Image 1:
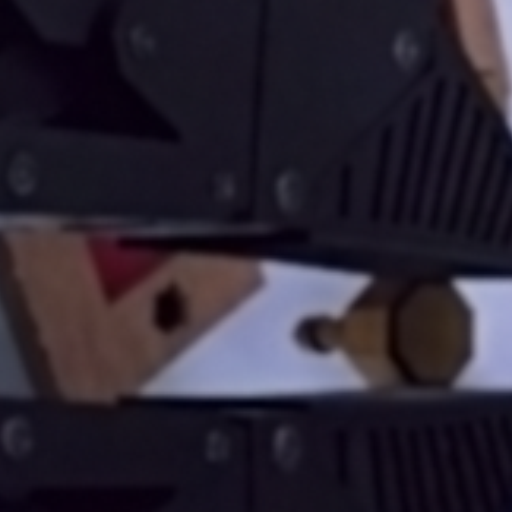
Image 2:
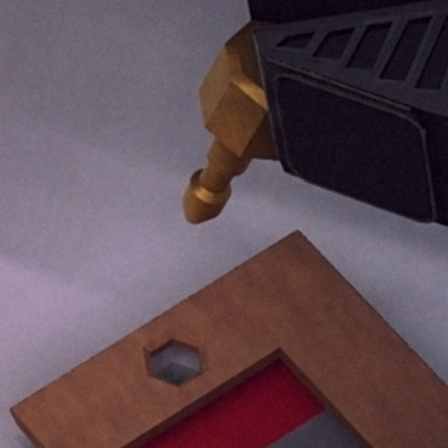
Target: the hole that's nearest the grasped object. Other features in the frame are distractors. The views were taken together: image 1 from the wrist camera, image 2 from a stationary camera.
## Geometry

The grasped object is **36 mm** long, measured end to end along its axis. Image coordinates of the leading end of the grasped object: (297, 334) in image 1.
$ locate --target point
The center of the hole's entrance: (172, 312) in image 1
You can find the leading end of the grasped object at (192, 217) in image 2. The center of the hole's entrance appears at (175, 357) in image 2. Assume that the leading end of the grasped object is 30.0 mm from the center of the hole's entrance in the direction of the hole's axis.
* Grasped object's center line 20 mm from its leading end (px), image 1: (369, 333)
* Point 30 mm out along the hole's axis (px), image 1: (309, 315)
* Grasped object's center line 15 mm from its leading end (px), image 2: (229, 155)
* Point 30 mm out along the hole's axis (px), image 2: (175, 237)
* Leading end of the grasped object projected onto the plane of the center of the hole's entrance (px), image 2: (192, 338)
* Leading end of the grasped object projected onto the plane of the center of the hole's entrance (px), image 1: (160, 330)
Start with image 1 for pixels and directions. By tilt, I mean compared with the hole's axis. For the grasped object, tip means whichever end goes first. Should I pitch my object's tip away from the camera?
No.
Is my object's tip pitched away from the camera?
Yes.
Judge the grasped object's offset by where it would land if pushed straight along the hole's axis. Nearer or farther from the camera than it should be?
nearer
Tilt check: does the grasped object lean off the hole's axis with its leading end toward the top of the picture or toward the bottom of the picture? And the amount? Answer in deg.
1 degree down
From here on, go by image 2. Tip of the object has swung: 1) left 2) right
1
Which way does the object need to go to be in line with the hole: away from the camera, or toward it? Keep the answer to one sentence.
It needs to go toward the camera.
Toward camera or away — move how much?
3.3 mm toward the camera.
